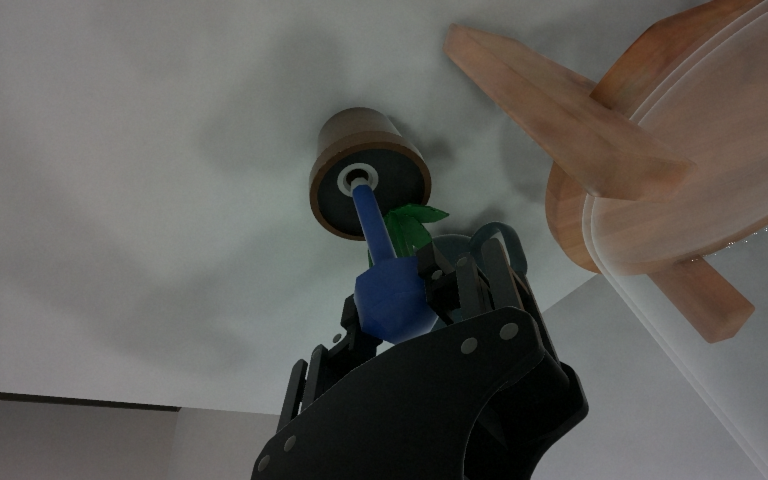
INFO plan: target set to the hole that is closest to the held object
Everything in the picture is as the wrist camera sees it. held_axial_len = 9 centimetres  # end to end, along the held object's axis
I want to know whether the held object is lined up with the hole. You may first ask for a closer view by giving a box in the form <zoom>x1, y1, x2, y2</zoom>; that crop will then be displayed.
<zoom>290, 140, 390, 240</zoom>
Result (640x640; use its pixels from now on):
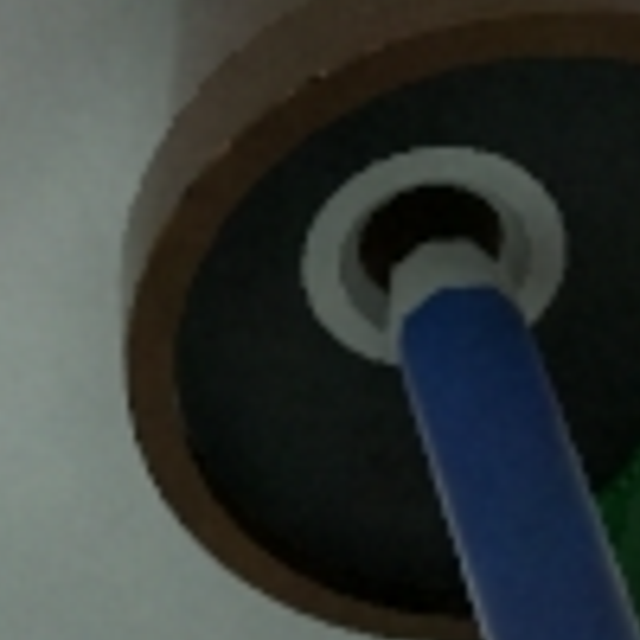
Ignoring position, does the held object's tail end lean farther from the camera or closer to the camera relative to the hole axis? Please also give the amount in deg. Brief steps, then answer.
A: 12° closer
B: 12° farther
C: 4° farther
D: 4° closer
If it were straight, the held object would be seen about 36° from end-on
It's seen about 40° from end-on
Its tail end leans 40 - 36 = 4° farther from the camera, so its leading end points closer to the camera
Answer: C
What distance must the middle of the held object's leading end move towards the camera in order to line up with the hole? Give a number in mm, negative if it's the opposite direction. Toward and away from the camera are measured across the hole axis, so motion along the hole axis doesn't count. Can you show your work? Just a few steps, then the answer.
Leading end at (442, 280), hole at (435, 261)
Gap along the axis ≈ 3.1 mm
Pushed straight in, it lands at (436, 259)
Its miss has a component of 1.9 px closer to the camera
Scale that way ≈ 9.86 px/mm
Offset = 1.9 / 9.86 = 0.2 mm
Answer: -0.2
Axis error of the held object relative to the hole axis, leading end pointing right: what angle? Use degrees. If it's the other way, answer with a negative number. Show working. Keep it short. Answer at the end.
Leading end at (442, 280)
30 mm back along its center line: (527, 531)
If it were straight, that would be at (502, 518)
The difference has a component of 21.1 px right
At about 13.53 px/mm, that's 21.1 / 13.53 = 1.6 mm
Its tail end leans asin(1.6 / 30) = 3° that way, so its leading end points left
Answer: -3
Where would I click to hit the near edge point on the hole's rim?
(417, 187)
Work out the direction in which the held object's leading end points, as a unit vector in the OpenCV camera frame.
[-0.25, -0.72, 0.65]
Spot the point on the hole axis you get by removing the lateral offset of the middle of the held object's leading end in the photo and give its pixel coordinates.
(441, 283)
